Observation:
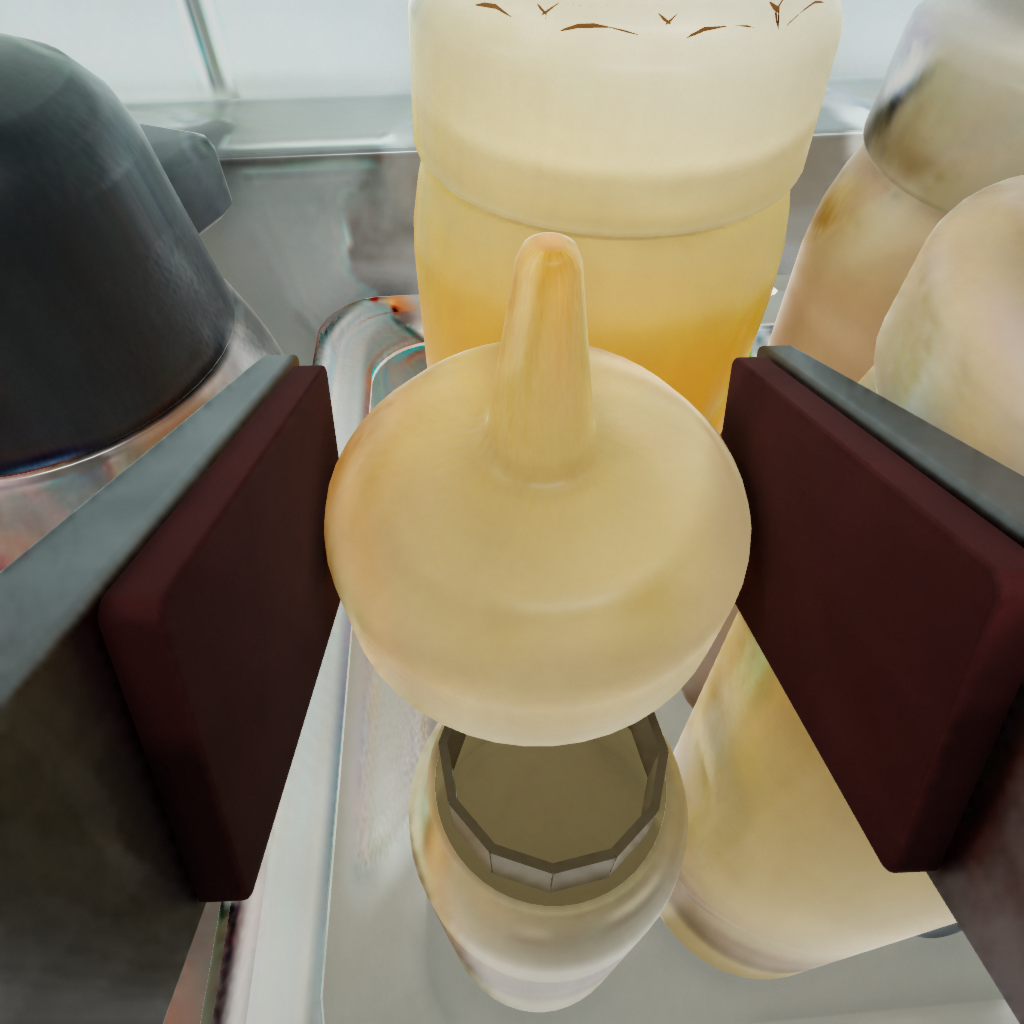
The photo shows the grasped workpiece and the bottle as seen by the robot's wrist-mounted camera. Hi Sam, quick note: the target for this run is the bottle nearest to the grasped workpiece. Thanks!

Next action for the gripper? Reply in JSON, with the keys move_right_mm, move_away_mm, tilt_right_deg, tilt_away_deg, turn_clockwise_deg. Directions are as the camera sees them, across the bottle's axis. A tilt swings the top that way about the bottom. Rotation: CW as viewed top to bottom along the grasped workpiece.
{"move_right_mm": 3.9, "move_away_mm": -4.5, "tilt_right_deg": -1, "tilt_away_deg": 5, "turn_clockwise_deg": 0}
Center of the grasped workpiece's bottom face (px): (533, 562)
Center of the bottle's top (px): (552, 746)
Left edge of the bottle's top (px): (440, 737)
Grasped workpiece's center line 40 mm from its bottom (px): (549, 258)
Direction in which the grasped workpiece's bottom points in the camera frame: [0.00, 0.57, 0.82]
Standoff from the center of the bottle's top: 44.2 mm
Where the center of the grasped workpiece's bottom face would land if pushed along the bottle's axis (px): (530, 717)
